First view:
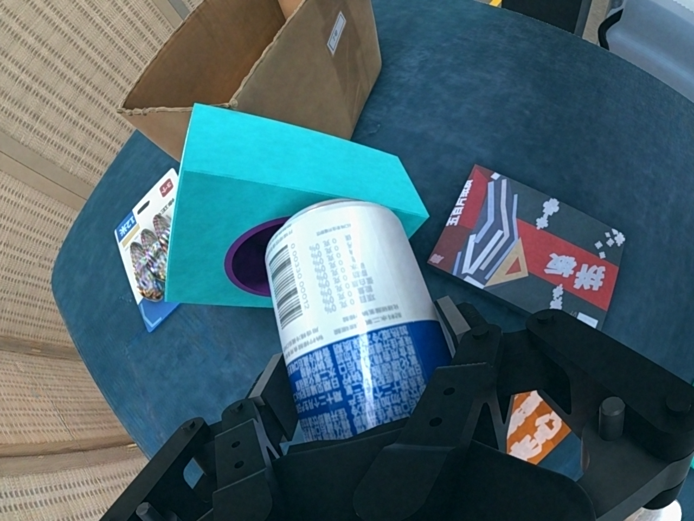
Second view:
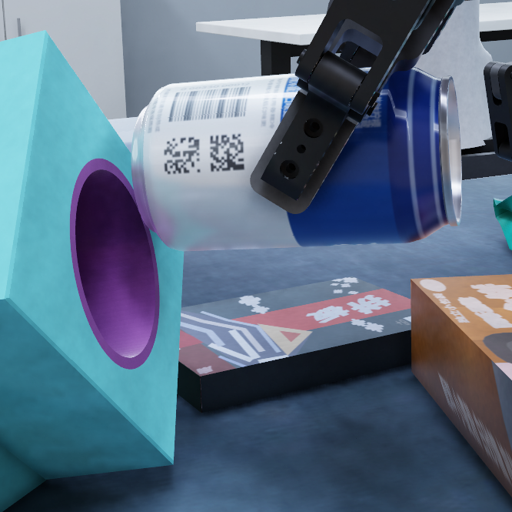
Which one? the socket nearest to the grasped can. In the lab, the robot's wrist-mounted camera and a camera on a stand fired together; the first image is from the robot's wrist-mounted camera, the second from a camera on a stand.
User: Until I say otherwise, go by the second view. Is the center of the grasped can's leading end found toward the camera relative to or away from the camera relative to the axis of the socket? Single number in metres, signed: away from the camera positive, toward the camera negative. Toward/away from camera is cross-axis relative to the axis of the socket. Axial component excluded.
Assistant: 0.0259
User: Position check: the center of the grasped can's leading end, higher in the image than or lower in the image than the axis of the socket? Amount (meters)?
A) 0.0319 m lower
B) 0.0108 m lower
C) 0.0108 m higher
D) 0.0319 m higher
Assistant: D
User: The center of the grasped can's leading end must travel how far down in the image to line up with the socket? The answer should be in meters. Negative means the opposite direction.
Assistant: 0.0319
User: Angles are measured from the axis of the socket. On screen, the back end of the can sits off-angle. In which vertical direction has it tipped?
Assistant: Down
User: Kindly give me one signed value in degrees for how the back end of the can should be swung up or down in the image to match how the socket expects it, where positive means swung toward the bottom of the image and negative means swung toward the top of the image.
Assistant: -8°
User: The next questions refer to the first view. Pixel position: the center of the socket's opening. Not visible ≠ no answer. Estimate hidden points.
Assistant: (292, 262)
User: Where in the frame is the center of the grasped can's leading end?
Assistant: (329, 230)
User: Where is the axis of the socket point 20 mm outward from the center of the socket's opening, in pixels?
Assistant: (298, 292)
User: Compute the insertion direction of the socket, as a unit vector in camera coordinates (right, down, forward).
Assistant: [-0.24, -0.81, 0.54]
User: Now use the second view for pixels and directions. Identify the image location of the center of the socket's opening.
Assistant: (118, 262)
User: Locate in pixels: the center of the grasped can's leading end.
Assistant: (153, 169)
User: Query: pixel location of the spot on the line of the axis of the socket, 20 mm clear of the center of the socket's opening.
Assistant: (168, 253)
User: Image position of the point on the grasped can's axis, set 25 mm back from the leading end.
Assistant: (215, 165)
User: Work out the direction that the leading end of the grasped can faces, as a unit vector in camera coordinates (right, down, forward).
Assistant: [-0.95, 0.04, 0.30]
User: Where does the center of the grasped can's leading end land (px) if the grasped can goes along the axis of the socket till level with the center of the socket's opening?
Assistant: (127, 174)
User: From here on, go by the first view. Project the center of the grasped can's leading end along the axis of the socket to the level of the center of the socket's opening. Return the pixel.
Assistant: (325, 213)
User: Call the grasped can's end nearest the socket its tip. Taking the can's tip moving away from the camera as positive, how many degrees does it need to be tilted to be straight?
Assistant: 8°
